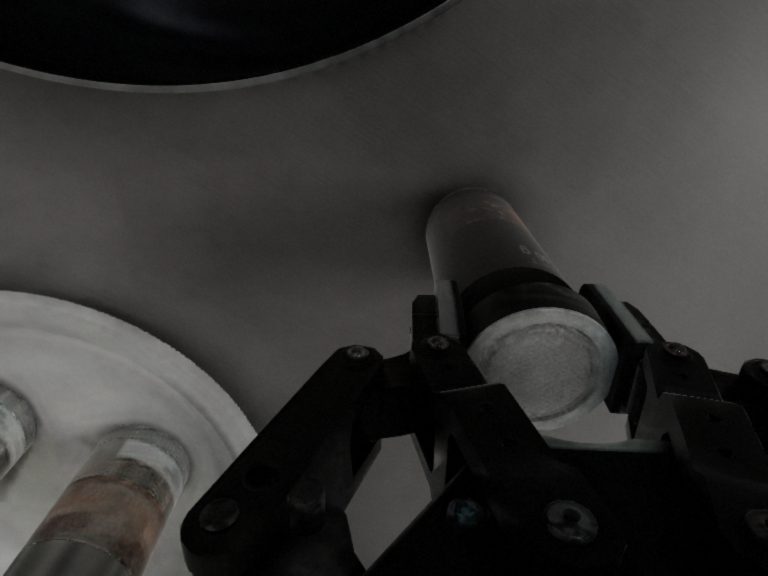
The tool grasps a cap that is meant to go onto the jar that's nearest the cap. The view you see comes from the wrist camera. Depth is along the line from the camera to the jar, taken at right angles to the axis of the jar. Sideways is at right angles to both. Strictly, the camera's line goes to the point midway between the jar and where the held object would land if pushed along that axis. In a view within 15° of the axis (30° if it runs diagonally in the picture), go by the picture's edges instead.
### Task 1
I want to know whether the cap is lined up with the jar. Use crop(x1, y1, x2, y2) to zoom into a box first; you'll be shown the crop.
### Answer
crop(340, 160, 650, 470)
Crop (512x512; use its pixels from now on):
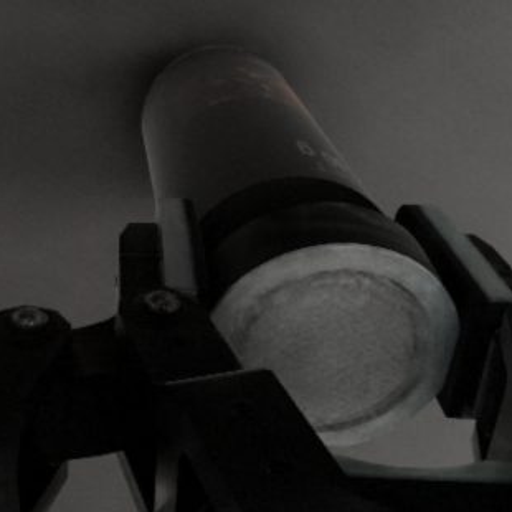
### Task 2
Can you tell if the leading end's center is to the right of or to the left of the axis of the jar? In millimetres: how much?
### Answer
1.8 mm right
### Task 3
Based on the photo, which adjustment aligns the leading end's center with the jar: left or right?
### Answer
Left
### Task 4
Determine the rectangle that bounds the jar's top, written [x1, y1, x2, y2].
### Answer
[174, 176, 401, 375]
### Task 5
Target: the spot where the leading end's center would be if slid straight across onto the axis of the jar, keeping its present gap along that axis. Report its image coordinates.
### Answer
(298,307)
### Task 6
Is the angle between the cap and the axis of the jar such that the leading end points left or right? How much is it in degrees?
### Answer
3° right
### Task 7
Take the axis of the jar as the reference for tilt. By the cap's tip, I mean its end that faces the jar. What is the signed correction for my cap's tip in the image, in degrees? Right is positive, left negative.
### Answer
-3°
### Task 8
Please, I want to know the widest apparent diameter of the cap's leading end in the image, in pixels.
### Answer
247
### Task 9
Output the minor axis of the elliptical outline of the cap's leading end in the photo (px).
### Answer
191
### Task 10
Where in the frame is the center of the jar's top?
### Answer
(287,281)
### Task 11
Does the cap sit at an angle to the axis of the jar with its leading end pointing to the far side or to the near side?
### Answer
Near side
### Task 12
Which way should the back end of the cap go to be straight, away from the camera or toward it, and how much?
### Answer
Toward the camera, 5 degrees.
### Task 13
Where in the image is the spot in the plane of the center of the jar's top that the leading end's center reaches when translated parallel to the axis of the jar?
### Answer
(298,280)
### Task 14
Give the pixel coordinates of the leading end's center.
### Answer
(309,306)
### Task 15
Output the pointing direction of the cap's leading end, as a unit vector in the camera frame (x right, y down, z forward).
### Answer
[0.02, -0.50, 0.86]
